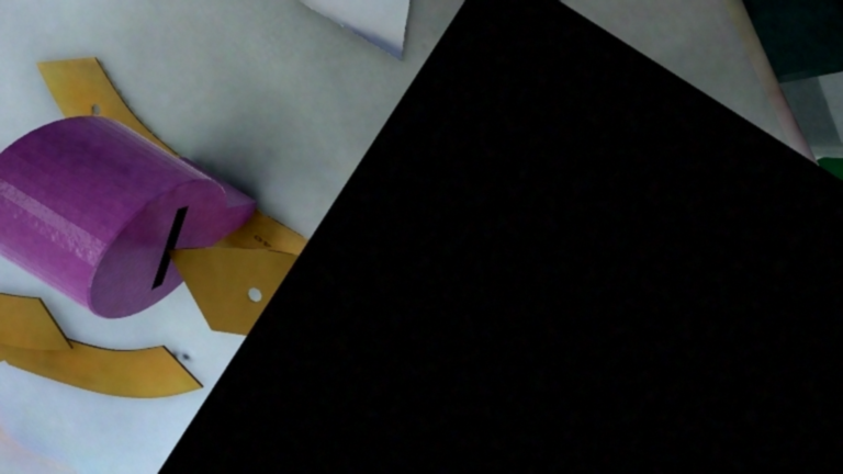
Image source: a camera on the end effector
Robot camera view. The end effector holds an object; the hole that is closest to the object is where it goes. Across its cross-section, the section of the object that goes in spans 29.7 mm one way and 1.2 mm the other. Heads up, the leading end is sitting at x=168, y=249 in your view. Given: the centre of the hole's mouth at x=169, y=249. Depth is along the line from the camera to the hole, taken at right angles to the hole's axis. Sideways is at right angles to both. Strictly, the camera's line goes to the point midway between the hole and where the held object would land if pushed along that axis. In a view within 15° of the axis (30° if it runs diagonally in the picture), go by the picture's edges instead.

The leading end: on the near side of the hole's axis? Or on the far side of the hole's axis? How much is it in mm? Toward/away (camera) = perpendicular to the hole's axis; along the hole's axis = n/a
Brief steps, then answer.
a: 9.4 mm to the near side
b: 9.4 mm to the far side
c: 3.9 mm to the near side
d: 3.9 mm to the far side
Leading end at x=168, y=249, hole at x=169, y=249
Gap along the axis ≈ 1.7 mm
Pushed straight in, it lands at x=163, y=246
Its miss has a component of 6.2 px to the near side
Scale that way ≈ 1.59 px/mm
Offset = 6.2 / 1.59 = 3.9 mm
Answer: c
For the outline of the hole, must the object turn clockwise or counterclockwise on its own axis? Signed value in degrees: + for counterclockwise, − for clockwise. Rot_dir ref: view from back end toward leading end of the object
8
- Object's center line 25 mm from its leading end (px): x=236, y=292
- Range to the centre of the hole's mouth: 14.9 cm
